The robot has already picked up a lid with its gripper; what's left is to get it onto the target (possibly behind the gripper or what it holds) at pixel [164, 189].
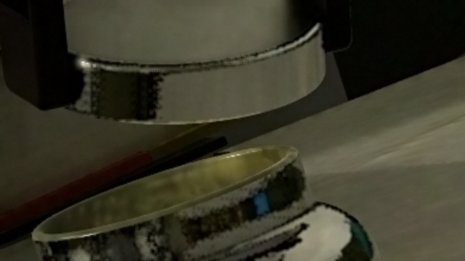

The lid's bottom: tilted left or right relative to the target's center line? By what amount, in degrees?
14 degrees left

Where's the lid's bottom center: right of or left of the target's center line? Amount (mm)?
11.9 mm right

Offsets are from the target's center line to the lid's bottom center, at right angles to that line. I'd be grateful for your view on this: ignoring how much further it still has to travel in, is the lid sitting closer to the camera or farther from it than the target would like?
farther

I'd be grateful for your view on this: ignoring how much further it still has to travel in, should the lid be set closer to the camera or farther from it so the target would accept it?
closer

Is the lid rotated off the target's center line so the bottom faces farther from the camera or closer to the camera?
Farther

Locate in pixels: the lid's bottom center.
(183, 76)

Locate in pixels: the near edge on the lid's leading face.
(191, 123)

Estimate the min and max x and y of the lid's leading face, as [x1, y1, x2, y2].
[39, 31, 324, 124]

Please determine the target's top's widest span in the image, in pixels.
279

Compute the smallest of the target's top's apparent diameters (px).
38

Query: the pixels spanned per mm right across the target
4.6

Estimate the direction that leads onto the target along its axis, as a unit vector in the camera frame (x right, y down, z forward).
[0.28, 0.93, 0.22]

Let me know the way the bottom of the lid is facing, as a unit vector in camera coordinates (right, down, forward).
[0.00, 0.92, 0.40]

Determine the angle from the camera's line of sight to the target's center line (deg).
82

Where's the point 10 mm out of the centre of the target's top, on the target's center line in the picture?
(149, 146)

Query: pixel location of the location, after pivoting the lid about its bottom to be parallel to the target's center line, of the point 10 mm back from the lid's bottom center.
(169, 33)

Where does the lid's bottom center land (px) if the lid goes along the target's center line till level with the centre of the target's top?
(212, 164)

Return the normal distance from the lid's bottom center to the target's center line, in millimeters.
18.4
